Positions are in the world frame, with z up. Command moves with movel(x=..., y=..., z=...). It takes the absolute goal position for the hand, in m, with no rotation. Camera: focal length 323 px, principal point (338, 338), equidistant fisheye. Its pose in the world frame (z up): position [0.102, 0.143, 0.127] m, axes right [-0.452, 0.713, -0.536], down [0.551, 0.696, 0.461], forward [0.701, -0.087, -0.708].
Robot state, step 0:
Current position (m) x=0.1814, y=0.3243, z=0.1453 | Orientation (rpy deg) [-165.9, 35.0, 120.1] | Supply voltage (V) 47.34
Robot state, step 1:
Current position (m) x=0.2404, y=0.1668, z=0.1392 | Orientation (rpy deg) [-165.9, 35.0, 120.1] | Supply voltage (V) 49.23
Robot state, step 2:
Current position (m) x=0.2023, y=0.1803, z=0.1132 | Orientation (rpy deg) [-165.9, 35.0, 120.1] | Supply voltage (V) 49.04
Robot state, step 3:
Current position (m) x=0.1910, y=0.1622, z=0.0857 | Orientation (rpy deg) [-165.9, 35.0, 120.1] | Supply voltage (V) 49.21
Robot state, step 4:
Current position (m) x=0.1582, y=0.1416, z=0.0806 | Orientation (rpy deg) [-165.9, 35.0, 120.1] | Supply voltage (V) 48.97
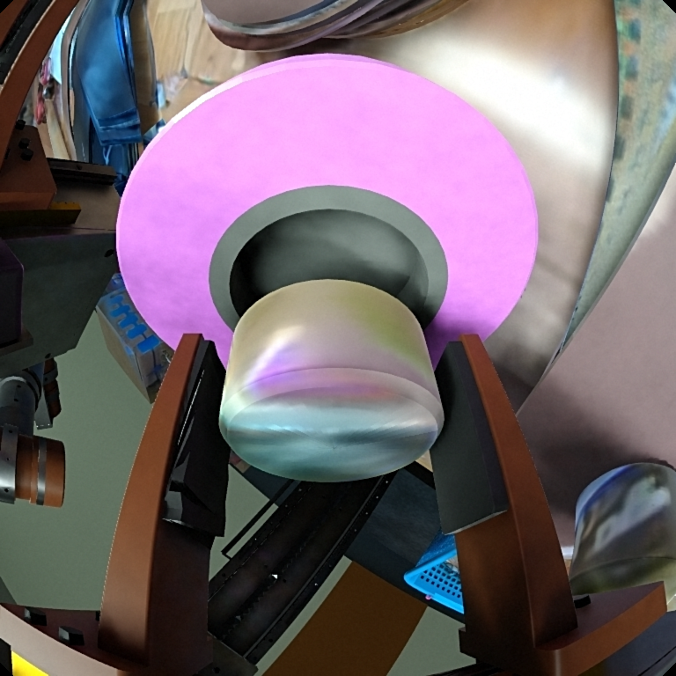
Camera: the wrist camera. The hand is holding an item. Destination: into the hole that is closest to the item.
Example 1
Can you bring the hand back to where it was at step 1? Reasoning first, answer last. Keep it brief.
Now at x=0.1582, y=0.1416, z=0.0806
Move by x=0.0822, y=0.0252, z=0.0586
x: 0.1582 + 0.0822 = 0.2404
y: 0.1416 + 0.0252 = 0.1668
z: 0.0806 + 0.0586 = 0.1392
Answer: movel(x=0.2404, y=0.1668, z=0.1392)
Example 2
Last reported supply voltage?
48.97 V
